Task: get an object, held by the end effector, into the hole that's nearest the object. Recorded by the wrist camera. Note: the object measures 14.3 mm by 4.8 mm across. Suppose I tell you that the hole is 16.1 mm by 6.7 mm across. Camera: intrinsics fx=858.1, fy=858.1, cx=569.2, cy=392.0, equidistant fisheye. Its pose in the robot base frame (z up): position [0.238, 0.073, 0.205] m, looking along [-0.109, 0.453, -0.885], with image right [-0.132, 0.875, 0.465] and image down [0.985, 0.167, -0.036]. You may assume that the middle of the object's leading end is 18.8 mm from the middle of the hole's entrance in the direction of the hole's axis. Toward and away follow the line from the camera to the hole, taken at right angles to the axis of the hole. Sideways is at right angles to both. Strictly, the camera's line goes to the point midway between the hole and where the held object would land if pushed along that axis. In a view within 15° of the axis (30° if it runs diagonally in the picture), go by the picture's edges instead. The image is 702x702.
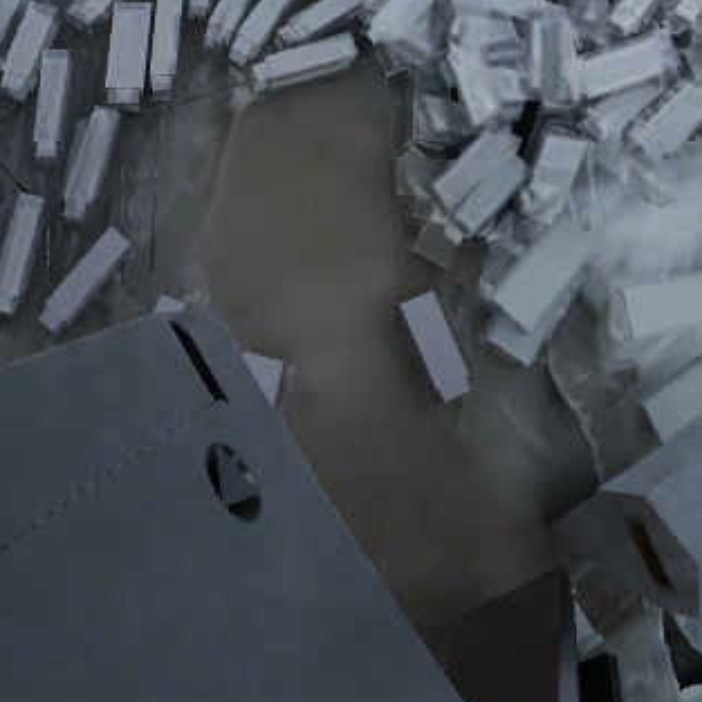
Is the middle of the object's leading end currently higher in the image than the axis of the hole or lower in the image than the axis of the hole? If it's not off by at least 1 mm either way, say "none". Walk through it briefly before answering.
Leading end at (583, 611), hole at (648, 554)
Gap along the axis ≈ 18.8 mm
Pushed straight in, it lands at (650, 563)
Its miss has a component of 8.5 px toward the bottom of the picture
Scale that way ≈ 4.62 px/mm
Offset = 8.5 / 4.62 = 1.8 mm
Final answer: lower

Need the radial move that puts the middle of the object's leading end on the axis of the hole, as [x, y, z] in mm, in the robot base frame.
[-2.0, -1.5, 1.1]

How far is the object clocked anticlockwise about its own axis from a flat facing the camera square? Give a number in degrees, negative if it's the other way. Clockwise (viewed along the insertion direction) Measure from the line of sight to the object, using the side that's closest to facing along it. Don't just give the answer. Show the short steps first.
Across its leading end, its midline runs from (567, 584) to (599, 637)
Square to the camera, that would run from (562, 584) to (604, 638)
So it's rolled about 26° clockwise
Final answer: -26

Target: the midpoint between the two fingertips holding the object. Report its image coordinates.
(542, 644)

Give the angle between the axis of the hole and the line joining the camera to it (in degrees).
66

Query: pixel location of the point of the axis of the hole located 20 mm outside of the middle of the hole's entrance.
(576, 605)

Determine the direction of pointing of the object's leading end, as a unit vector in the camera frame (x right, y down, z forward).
[0.78, -0.51, 0.37]

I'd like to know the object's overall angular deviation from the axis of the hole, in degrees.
5
